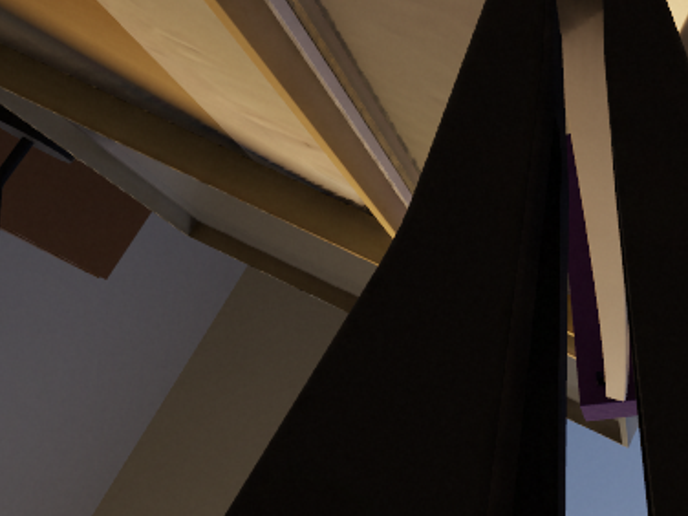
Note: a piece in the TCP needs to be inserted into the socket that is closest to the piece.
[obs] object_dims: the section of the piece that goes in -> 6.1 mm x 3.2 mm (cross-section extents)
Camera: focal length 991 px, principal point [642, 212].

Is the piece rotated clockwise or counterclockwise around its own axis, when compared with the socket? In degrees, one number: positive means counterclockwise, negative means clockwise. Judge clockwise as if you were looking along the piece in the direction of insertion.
-21
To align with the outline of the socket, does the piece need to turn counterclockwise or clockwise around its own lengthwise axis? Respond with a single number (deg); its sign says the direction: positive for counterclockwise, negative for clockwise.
+21
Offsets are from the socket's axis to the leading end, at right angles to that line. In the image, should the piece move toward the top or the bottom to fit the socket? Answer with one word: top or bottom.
top
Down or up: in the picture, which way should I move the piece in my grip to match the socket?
up
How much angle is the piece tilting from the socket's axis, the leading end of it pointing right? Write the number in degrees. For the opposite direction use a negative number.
0
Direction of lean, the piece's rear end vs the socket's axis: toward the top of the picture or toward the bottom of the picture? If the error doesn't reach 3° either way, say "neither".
neither
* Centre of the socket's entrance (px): [608, 377]
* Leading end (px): [616, 394]
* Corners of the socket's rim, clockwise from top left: [595, 371], [619, 369], [620, 383], [596, 385]
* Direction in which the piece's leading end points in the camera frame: [-0.01, 0.34, 0.94]
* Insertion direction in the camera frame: [0.00, 0.33, 0.94]
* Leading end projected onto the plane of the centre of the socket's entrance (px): [616, 395]
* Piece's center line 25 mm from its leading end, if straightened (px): [614, 379]
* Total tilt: 1°
